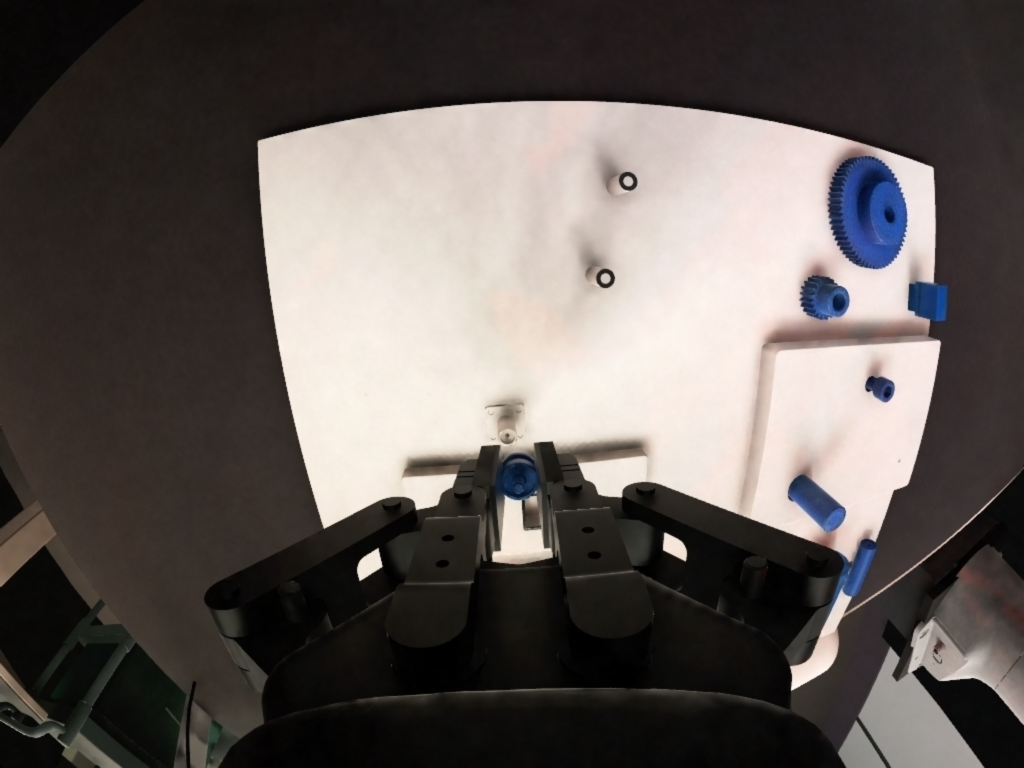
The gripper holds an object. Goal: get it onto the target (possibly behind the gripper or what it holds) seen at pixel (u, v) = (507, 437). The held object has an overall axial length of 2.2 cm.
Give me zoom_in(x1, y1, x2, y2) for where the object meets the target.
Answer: zoom_in(460, 400, 610, 550)
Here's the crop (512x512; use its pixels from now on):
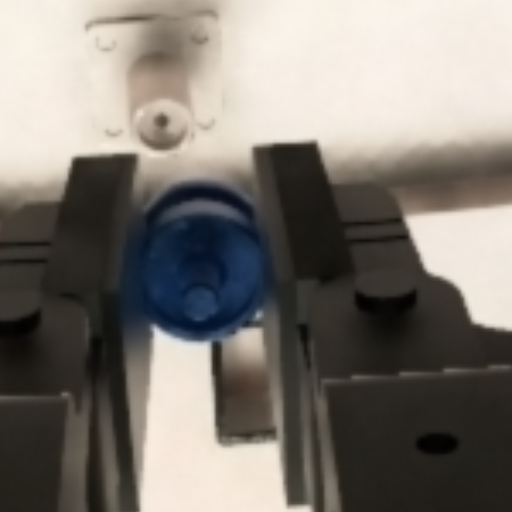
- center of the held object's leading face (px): (202, 238)
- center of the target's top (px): (162, 128)
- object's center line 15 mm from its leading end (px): (202, 278)
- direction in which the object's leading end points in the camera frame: [0.01, -0.08, 1.00]
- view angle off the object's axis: 16°
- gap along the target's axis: 24 mm
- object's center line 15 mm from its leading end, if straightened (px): (213, 309)
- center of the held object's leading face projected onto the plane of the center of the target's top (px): (186, 143)
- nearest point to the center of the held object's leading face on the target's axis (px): (174, 221)

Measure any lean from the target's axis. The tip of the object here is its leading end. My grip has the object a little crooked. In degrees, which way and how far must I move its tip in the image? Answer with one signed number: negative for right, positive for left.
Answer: 3°

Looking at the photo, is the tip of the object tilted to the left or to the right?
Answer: To the right.

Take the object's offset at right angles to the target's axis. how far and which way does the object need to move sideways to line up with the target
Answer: 3 mm left

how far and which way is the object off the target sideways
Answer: 3 mm right

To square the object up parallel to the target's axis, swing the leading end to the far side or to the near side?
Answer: near side

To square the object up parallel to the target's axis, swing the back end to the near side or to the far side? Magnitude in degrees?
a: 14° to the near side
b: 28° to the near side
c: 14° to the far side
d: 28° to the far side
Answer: c

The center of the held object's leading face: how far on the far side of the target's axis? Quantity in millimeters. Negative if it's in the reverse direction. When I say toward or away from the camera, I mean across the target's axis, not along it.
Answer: +3
